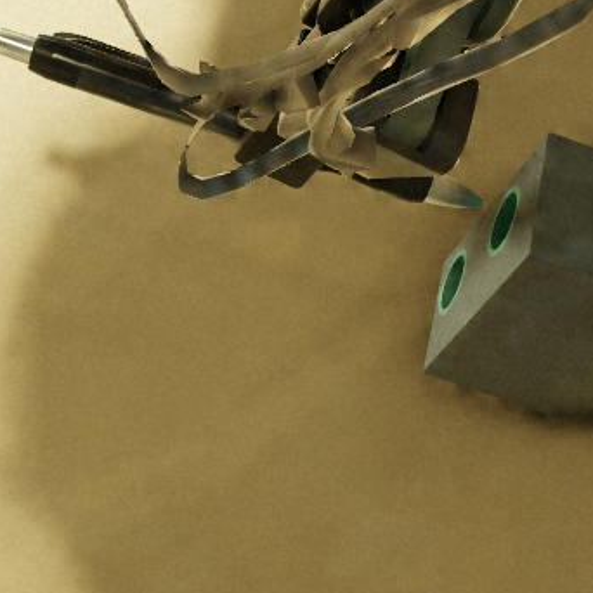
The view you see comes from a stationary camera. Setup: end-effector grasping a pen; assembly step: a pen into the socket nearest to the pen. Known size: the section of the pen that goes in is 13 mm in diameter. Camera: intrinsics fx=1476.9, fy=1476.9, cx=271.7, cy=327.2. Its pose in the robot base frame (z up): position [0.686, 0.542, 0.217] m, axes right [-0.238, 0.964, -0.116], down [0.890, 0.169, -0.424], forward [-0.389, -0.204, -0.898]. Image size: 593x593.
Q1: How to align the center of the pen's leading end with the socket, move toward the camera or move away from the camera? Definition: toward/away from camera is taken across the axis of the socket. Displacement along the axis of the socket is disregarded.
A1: toward
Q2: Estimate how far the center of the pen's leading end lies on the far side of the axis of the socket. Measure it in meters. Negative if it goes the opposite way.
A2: 0.0069
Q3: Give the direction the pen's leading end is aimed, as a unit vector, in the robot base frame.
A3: [-0.01, 0.93, -0.36]
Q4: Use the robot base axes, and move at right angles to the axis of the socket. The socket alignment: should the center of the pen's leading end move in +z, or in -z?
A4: +z
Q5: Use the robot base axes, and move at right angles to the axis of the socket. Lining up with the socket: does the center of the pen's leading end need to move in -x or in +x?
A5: +x
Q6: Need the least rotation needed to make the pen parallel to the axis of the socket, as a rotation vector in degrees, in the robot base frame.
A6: [0, 0, -1]
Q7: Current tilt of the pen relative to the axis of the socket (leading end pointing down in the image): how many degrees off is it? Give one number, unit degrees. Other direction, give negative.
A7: -1
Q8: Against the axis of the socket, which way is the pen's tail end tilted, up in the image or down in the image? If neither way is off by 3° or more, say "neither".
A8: neither
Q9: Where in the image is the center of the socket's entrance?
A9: x=503, y=221
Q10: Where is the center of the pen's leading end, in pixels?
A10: x=482, y=203
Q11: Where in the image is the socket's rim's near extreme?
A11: x=511, y=224
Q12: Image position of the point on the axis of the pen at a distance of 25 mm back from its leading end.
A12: x=400, y=176
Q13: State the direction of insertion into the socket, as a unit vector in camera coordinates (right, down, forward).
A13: [0.94, 0.31, 0.14]
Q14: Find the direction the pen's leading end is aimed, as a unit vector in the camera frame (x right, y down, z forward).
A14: [0.94, 0.30, 0.14]
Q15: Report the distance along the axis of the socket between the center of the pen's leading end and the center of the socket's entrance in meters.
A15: 0.0058 m
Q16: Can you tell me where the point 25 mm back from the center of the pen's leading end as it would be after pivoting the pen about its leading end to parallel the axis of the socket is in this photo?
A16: x=401, y=174
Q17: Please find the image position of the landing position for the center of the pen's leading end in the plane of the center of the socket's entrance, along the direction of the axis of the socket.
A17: x=501, y=210
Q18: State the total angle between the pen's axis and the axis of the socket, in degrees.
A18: 1
